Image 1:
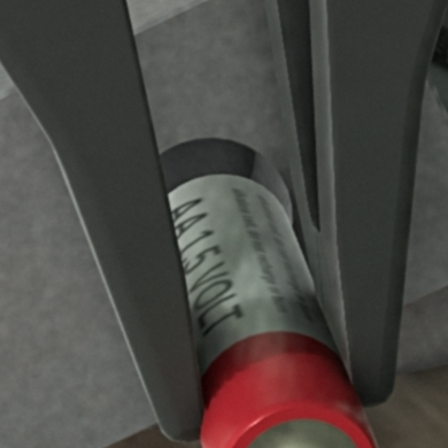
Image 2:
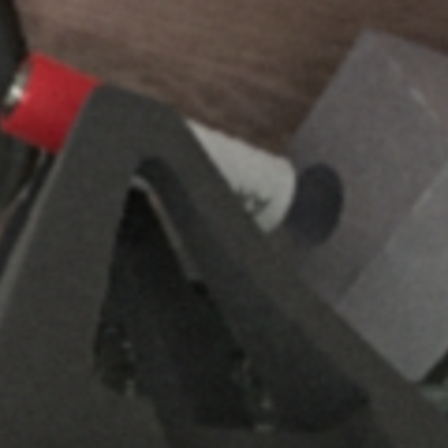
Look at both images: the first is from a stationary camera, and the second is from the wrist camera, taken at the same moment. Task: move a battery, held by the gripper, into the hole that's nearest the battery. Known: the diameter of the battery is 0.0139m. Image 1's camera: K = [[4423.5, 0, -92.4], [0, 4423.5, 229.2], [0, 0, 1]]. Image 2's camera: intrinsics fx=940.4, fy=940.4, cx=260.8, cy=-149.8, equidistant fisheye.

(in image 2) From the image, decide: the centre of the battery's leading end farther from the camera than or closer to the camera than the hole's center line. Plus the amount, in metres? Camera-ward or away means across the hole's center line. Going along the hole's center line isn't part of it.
closer, 0.0003 m

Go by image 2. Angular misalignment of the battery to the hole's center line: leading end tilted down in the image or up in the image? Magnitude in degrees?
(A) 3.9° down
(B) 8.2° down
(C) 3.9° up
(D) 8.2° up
B

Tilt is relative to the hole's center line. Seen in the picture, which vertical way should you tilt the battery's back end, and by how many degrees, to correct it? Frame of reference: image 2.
Down, 8.2°

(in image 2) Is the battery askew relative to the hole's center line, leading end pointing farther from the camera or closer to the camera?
closer

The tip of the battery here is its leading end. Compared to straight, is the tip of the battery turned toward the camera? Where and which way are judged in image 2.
Yes
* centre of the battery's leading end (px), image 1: (216, 240)
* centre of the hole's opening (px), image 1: (208, 219)
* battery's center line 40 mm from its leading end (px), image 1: (283, 430)
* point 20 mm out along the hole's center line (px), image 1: (232, 269)
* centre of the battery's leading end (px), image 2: (274, 197)
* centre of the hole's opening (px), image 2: (314, 205)
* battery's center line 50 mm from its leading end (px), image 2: (9, 86)
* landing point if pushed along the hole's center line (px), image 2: (315, 206)
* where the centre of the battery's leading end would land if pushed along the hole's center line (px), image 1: (205, 218)

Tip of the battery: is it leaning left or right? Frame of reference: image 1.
Left.
